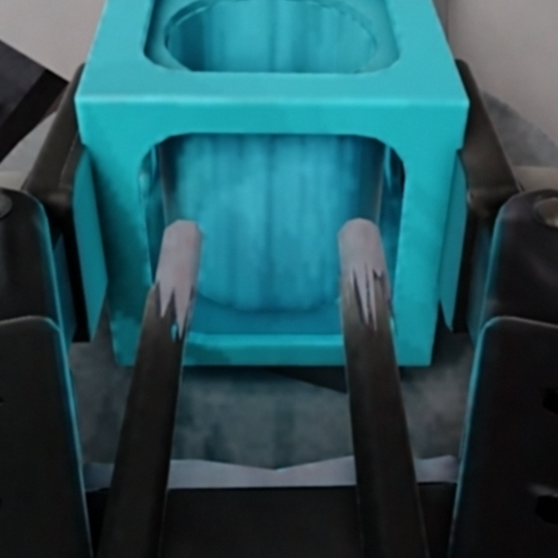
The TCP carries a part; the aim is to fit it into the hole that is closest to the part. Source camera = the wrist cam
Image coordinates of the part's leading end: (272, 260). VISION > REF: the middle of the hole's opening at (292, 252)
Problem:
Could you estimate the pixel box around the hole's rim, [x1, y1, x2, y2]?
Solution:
[112, 131, 445, 407]
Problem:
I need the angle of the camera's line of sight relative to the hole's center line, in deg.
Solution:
37°
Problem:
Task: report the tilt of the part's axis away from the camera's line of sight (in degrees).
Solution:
48°
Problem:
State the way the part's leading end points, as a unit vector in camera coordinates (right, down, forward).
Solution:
[-0.03, 0.82, 0.58]
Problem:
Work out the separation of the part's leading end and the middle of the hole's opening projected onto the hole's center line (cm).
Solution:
0.77 cm
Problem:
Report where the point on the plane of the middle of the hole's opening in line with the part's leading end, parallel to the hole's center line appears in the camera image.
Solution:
(272, 288)
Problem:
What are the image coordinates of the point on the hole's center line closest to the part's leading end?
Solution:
(292, 224)
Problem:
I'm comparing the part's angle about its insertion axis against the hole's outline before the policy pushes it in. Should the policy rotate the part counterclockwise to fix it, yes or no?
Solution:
No.
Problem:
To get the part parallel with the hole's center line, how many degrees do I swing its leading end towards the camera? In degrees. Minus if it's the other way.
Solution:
-12
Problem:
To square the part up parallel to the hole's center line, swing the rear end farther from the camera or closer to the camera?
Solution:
closer
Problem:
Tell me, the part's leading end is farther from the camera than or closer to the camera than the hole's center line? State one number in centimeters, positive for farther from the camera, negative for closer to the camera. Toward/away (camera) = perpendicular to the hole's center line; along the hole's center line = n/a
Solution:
-0.75
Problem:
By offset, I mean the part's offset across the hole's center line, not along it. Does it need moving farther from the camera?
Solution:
Yes.
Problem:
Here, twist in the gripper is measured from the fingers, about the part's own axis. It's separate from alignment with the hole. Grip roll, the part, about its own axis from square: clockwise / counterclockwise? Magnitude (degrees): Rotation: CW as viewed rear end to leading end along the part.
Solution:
counterclockwise, 1°
